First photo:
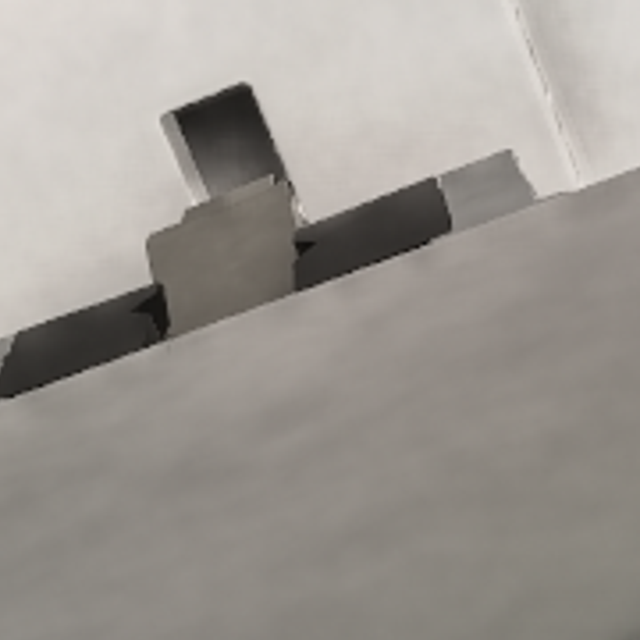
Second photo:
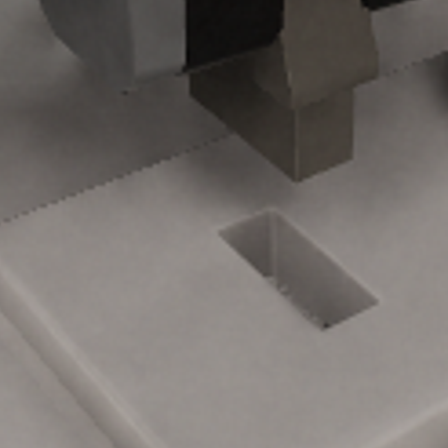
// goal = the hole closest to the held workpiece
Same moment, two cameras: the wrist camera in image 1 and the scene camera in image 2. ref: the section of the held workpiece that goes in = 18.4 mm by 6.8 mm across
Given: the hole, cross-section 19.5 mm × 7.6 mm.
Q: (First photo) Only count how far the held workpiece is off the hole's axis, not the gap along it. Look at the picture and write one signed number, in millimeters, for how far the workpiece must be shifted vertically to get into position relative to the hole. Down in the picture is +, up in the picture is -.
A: -3.1 mm
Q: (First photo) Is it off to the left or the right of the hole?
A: right
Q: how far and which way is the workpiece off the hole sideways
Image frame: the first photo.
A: 2.0 mm right
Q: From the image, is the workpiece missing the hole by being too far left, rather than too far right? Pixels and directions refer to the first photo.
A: No
